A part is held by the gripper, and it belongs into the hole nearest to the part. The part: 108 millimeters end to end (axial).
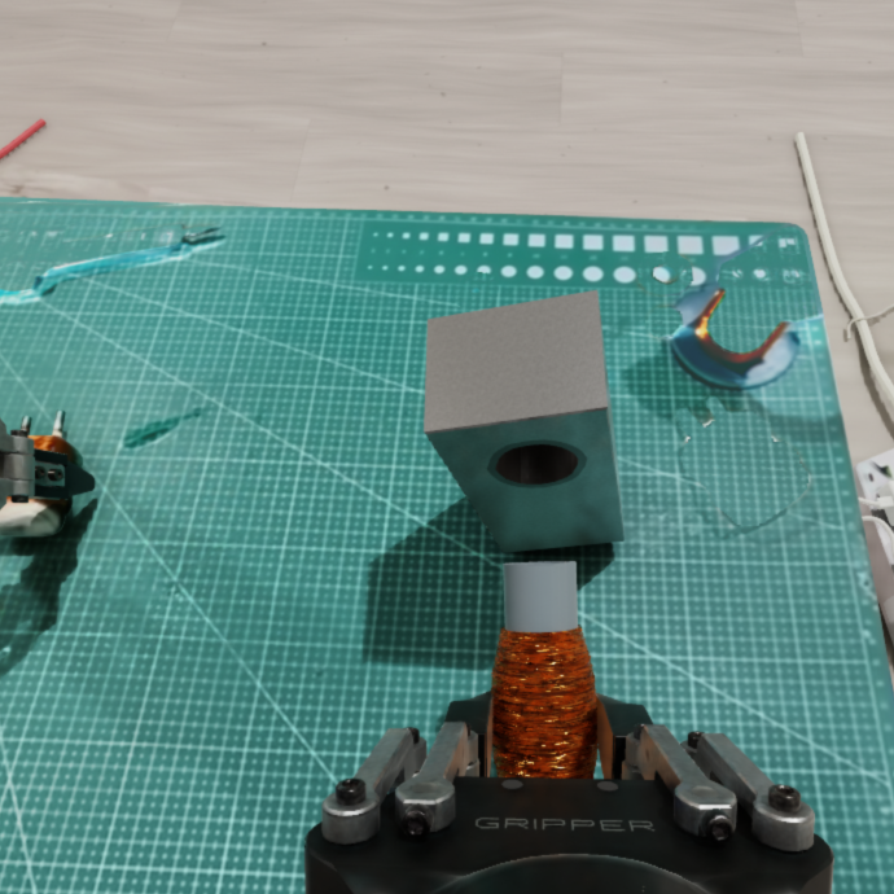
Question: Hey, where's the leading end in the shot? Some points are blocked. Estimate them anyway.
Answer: [539, 562]
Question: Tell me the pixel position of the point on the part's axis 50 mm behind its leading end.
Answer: [543, 709]
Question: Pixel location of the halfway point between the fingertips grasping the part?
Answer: [542, 698]
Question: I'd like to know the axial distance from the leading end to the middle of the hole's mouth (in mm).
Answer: 37.3 mm
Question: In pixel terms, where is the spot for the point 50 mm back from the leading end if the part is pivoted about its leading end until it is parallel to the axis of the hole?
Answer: [545, 713]
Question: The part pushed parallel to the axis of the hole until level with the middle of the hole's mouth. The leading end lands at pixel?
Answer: [535, 465]
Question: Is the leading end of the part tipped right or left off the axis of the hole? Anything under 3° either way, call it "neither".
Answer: neither
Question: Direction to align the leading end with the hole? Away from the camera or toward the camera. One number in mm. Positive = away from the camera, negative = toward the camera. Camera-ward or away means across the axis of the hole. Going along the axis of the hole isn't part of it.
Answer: 0.1
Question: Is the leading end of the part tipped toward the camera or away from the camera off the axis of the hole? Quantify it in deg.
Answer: toward, 21°
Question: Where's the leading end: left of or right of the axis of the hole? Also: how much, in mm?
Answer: left, 0.4 mm
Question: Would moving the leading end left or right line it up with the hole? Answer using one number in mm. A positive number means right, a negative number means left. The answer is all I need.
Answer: 0.4
